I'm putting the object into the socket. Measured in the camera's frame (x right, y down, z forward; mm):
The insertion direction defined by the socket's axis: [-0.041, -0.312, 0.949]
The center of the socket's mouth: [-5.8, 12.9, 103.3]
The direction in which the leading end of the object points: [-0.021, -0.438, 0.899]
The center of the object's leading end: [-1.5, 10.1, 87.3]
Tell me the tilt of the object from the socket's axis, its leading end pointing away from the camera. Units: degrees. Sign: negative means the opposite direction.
-8
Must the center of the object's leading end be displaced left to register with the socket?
Yes
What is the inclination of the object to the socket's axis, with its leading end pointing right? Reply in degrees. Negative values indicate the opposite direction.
+1
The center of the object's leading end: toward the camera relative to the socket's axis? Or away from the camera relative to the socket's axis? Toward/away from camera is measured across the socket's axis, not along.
Toward
